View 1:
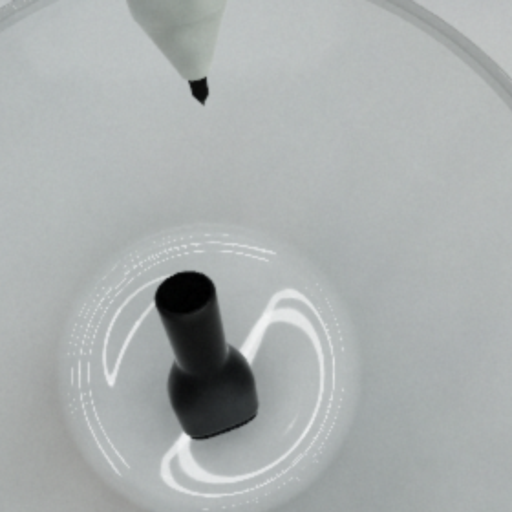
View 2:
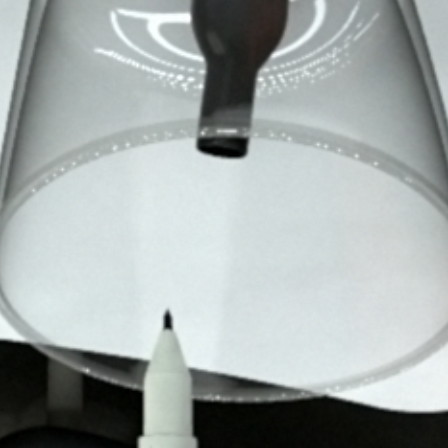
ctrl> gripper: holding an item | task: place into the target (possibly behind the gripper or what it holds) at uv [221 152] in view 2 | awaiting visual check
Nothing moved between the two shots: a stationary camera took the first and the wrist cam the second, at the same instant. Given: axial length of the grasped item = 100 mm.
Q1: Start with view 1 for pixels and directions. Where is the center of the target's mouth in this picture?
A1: (184, 292)
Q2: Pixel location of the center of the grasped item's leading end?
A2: (203, 106)
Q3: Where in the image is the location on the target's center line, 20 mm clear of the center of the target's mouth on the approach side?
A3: (155, 197)
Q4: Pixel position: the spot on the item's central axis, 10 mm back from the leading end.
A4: (186, 35)
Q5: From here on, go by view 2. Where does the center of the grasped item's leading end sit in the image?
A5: (167, 307)
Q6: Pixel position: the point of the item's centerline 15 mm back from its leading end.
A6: (168, 382)
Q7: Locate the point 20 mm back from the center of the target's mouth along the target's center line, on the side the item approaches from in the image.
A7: (209, 246)
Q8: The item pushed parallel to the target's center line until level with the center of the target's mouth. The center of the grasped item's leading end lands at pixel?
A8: (188, 139)
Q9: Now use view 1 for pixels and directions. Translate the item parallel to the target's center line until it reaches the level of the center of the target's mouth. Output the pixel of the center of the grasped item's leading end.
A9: (236, 297)
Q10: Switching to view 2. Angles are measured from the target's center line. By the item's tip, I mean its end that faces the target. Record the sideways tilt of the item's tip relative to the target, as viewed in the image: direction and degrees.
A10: Left, 7.7°
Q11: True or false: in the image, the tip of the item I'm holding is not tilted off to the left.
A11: False
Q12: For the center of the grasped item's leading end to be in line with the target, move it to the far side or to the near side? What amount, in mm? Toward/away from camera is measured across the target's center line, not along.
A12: 6.1 mm to the far side
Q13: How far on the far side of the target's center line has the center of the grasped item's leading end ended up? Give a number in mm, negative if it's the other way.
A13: -6.1
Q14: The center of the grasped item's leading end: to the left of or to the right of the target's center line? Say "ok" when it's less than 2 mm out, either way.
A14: left
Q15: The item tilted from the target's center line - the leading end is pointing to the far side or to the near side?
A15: far side
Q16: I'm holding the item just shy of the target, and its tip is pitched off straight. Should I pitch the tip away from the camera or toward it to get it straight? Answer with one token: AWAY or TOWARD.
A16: TOWARD
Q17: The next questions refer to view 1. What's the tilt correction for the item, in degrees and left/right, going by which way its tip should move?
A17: 3.2° left
